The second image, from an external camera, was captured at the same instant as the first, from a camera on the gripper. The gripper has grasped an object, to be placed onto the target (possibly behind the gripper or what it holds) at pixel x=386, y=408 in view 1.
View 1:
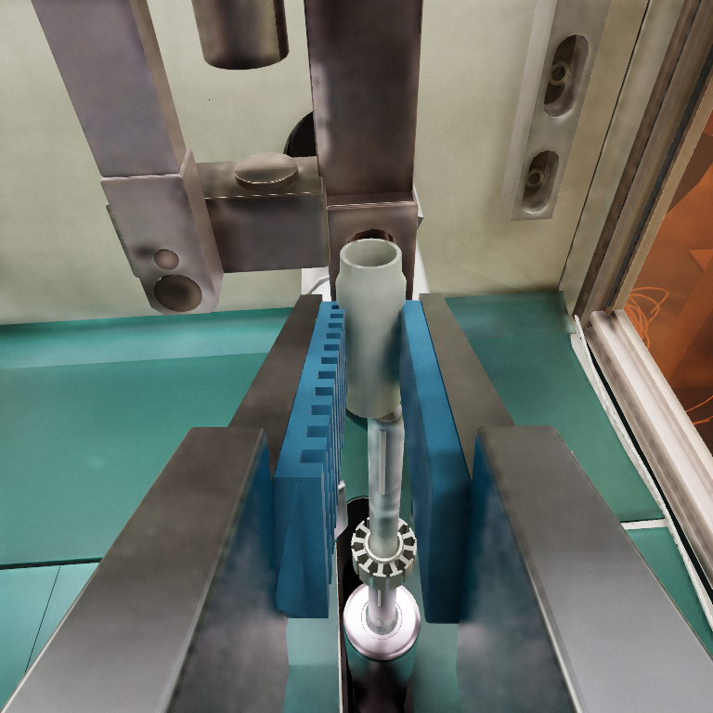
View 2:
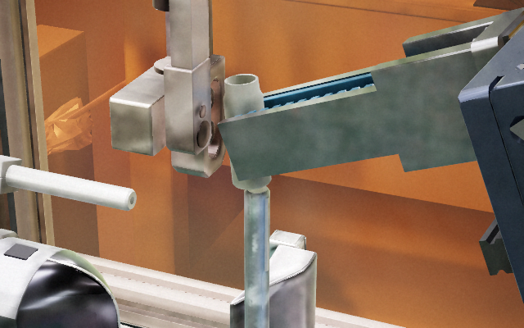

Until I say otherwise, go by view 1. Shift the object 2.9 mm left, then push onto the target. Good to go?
Not yet. That move goes the wrong way. Tilt the object's back end 6° closer to the camera, pivoting on its leading end. Shift the object 2.9 mm right. Then slide it straight on.
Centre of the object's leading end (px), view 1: [371, 398]
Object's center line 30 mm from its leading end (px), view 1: [370, 256]
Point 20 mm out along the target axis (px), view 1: [388, 333]
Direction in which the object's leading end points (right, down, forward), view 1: [0.02, 0.76, 0.65]
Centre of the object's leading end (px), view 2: [252, 182]
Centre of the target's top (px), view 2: [257, 187]
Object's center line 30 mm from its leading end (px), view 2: [241, 81]
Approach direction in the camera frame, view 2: [0.00, 0.90, 0.44]
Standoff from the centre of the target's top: 3.1 mm
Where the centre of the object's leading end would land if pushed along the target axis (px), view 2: [252, 192]
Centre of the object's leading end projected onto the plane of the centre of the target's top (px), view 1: [371, 408]
